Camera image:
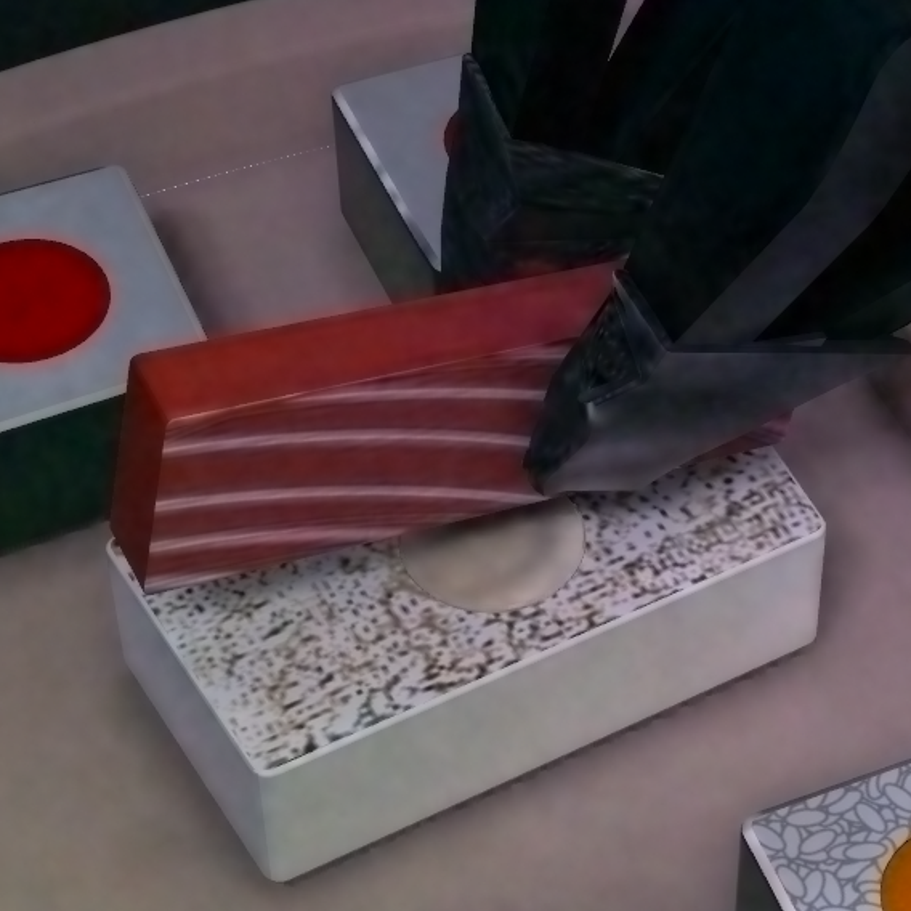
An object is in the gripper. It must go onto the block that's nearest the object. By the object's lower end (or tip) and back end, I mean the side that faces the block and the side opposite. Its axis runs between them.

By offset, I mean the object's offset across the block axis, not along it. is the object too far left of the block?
yes

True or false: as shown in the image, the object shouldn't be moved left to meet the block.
True

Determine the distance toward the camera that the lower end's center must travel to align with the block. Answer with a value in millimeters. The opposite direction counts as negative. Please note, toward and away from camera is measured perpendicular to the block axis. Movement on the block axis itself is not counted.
-2

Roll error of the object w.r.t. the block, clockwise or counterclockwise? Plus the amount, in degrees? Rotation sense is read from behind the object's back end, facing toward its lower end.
clockwise, 1°

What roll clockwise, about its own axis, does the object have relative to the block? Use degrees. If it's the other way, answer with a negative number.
1

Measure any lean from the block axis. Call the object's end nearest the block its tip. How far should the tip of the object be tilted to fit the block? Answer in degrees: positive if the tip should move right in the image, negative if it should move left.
+10°

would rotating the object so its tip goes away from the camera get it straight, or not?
yes
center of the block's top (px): [476, 533]
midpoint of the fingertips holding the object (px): [499, 416]
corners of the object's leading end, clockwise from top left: [108, 531], [742, 390], [783, 447], [143, 598]
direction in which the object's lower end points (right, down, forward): [-0.22, 0.73, 0.65]
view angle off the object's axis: 46°
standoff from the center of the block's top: 10 mm
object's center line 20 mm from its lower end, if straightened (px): [457, 360]
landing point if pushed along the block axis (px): [464, 548]
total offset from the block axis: 2 mm
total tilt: 11°
